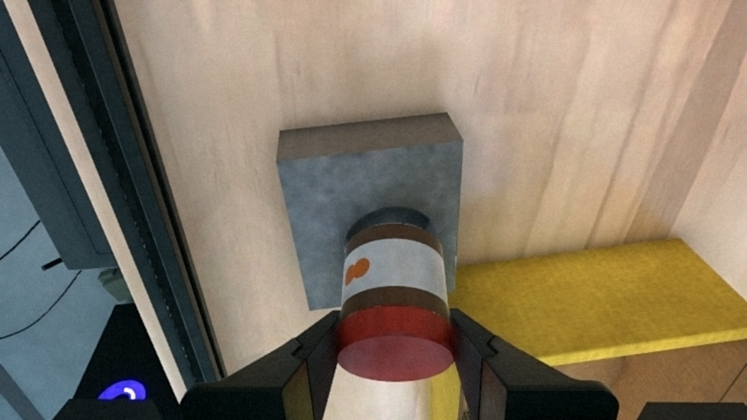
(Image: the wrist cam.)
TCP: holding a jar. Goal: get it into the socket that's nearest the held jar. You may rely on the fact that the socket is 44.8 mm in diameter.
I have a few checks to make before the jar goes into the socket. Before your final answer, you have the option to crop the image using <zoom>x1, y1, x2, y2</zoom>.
<zoom>260, 140, 540, 420</zoom>
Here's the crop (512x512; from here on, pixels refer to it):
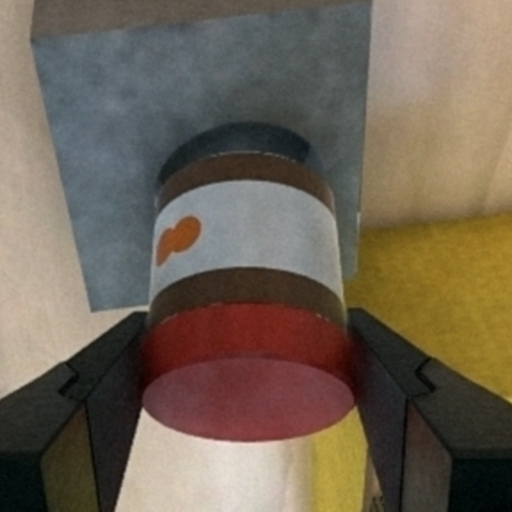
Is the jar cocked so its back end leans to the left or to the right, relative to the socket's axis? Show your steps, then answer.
Leading end at (244, 201)
50 mm back along its center line: (247, 395)
If it were straight, that would be at (281, 365)
The difference has a component of 40.6 px to the left
At about 4.85 px/mm, that's 40.6 / 4.85 = 8.4 mm
Its back end leans asin(8.4 / 50) = 10° that way, so its leading end points to the right
So: Left
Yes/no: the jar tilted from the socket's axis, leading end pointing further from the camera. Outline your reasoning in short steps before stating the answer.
Leading end at (244, 201)
50 mm back along its center line: (247, 395)
If it were straight, that would be at (281, 365)
The difference has a component of 29.2 px further from the camera
At about 2.97 px/mm, that's 29.2 / 2.97 = 9.8 mm
Its back end leans asin(9.8 / 50) = 11° that way, so its leading end points nearer to the camera
So: No
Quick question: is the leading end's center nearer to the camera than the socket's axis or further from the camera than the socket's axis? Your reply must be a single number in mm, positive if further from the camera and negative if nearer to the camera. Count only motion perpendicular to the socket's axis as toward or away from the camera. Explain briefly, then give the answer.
Leading end at (244, 201), socket at (240, 191)
Gap along the axis ≈ 7.8 mm
Pushed straight in, it lands at (240, 181)
Its miss has a component of 9.7 px nearer to the camera
Scale that way ≈ 2.91 px/mm
Offset = 9.7 / 2.91 = 3.3 mm
So: -3.3
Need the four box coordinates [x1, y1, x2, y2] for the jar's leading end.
[158, 147, 331, 247]
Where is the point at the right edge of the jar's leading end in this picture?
(331, 194)
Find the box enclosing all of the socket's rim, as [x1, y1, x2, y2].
[154, 121, 325, 253]
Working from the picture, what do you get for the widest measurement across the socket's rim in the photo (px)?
172 px
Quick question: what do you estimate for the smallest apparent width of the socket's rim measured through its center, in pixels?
129 px
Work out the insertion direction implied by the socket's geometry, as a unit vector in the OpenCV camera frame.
[-0.11, -0.59, 0.80]
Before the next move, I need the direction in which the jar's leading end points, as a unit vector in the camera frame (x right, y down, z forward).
[0.02, -0.76, 0.65]
